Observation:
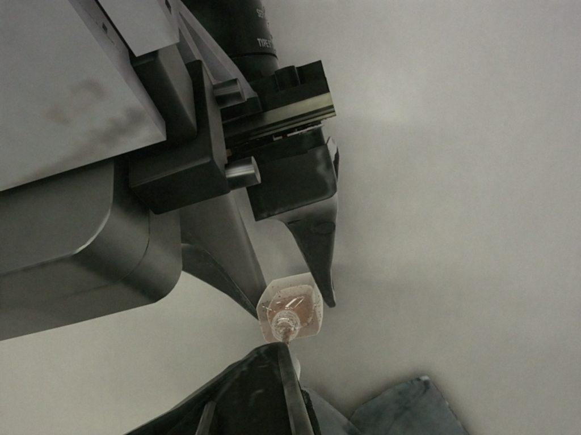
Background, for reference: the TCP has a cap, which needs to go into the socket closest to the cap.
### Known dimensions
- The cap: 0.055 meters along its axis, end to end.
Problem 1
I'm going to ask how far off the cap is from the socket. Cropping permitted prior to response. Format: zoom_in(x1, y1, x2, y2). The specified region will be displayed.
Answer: zoom_in(240, 280, 340, 380)
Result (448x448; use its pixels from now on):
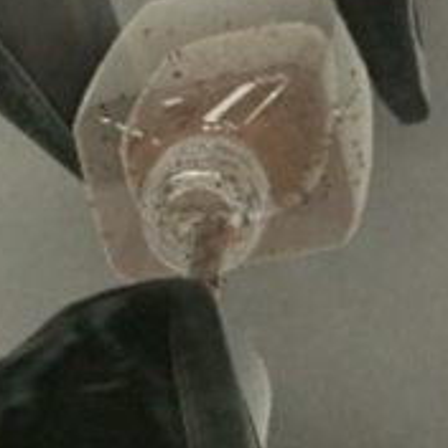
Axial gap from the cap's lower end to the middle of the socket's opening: 1.3 mm
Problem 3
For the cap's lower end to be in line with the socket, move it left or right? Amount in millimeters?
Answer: Left, 1.7 mm
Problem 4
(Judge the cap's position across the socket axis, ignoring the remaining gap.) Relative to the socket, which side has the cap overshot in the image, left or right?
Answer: Right
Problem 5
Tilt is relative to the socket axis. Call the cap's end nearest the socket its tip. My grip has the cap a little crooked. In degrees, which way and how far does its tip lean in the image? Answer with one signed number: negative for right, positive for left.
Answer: 3°
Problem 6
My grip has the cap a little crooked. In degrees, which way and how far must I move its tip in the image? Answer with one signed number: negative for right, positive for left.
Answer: -3°
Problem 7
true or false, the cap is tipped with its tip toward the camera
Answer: true
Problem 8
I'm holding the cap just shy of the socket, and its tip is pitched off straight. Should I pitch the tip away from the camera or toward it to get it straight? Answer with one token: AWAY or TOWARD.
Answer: AWAY
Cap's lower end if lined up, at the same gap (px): x=197, y=228
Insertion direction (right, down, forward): [0.13, -0.16, 0.98]
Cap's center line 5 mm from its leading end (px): x=211, y=255
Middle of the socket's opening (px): x=199, y=222
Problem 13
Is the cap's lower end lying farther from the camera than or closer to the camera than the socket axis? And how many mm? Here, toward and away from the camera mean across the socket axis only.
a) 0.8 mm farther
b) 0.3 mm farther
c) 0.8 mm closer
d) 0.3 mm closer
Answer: c
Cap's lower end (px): x=218, y=226
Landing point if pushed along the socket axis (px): x=220, y=220
